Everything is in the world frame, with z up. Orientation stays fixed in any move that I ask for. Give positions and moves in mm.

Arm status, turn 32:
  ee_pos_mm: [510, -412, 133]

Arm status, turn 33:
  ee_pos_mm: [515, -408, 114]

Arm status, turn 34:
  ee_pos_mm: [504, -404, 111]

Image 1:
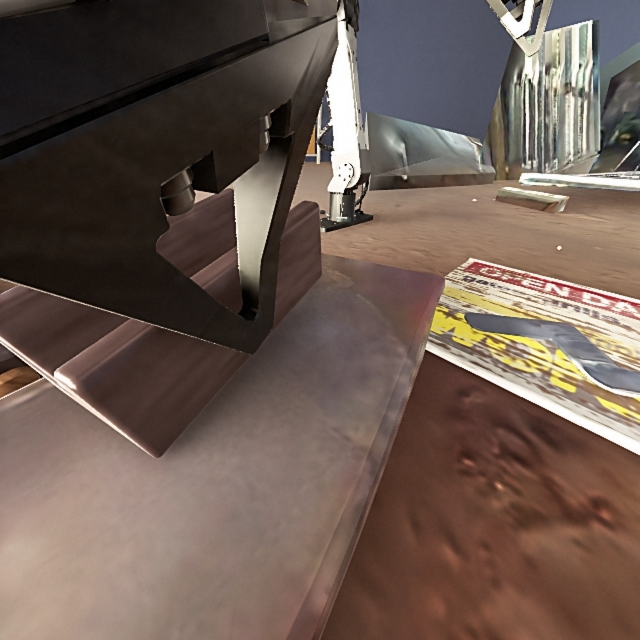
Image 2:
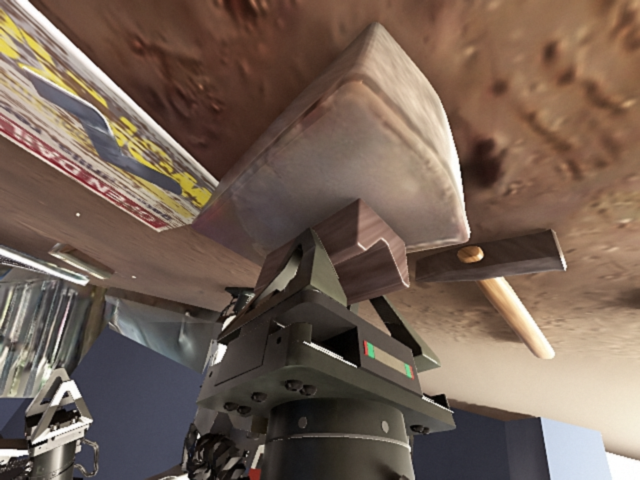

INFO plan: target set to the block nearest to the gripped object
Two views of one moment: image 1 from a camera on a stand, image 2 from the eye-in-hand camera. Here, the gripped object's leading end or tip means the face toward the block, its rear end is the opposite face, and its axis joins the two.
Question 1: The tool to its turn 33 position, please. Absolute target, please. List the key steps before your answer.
Now at [504, -404, 111]
Move by [11, -4, 3]
x: 504 + 11 = 515
y: -404 - 4 = -408
z: 111 + 3 = 114
So: [515, -408, 114]

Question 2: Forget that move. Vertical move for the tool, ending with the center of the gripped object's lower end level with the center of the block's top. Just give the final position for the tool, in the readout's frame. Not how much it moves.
[504, -404, 100]

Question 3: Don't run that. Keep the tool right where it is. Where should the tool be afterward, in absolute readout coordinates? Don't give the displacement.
[504, -404, 111]
